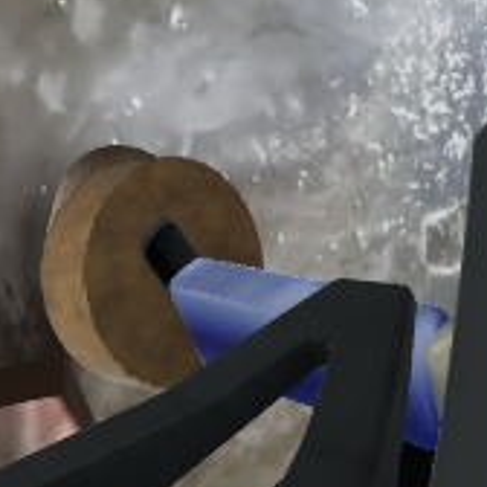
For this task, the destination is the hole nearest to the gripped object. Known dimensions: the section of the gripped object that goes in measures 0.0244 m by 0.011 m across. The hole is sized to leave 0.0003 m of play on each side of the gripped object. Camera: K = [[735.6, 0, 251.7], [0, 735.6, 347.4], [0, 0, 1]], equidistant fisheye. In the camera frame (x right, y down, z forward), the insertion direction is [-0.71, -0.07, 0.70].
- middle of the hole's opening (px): (183, 273)
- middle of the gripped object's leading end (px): (199, 313)
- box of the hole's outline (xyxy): [145, 224, 217, 321]
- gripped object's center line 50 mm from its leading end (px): (395, 372)
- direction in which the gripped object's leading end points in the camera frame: [-0.68, -0.22, 0.69]
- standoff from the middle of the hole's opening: 2.0 cm
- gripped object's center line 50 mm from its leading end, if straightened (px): (403, 325)
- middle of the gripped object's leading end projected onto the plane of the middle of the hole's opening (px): (141, 310)
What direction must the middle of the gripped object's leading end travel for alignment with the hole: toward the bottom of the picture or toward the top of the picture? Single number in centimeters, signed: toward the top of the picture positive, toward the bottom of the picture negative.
0.9
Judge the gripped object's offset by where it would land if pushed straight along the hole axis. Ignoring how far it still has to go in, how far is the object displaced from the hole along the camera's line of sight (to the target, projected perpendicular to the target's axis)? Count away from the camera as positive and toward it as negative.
-12 mm
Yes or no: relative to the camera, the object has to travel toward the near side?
No
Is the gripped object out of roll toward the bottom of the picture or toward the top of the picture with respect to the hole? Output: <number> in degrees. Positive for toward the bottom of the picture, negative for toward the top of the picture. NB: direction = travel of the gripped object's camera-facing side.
-8
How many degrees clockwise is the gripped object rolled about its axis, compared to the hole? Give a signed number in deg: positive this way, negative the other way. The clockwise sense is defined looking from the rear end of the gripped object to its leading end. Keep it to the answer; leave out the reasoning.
8
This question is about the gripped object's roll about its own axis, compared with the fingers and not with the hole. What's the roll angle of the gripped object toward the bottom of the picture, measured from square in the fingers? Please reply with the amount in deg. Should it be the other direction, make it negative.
-10
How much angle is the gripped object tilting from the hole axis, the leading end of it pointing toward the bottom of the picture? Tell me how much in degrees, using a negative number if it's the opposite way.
-9
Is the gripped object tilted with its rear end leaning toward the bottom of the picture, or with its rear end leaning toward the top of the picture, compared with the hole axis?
down
